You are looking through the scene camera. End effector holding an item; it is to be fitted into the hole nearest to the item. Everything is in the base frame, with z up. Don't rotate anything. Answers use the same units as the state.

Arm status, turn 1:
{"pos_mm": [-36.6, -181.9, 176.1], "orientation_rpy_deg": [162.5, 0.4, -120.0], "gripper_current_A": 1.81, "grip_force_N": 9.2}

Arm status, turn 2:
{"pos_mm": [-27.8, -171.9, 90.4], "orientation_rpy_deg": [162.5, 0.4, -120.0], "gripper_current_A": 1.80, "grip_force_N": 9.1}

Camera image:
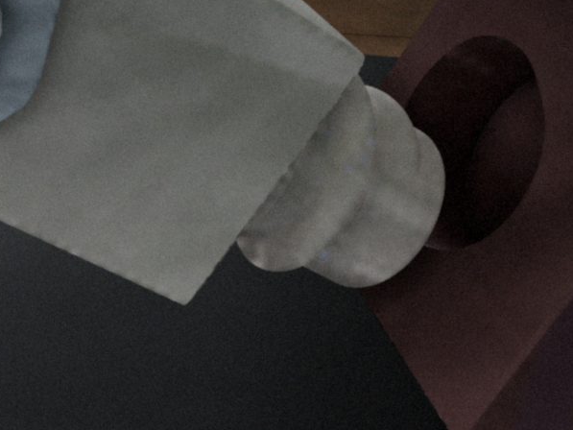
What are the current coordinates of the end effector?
[-27.8, -171.9, 90.4]

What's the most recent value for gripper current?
1.80 A
